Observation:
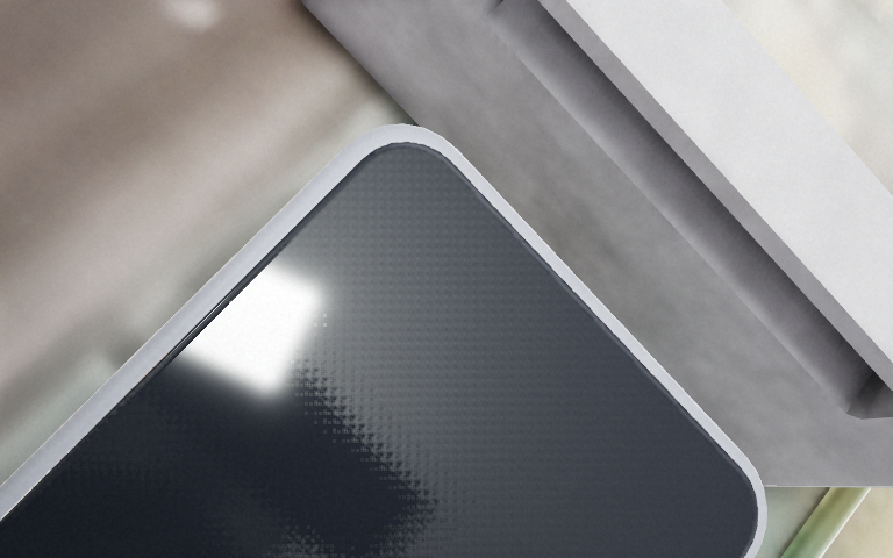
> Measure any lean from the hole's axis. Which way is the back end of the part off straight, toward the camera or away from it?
Away from the camera, by 5°.
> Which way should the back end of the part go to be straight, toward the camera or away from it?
Toward the camera, by 5°.
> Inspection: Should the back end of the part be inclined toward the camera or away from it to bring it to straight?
The back end should be inclined 5° toward the camera.
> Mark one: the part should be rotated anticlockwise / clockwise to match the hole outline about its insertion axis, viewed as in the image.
anticlockwise
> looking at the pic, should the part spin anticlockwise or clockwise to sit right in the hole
anticlockwise
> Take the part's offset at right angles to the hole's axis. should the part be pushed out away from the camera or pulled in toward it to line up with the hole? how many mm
pulled in toward the camera, 5.8 mm
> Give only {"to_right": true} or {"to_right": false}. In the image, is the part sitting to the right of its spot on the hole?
{"to_right": false}
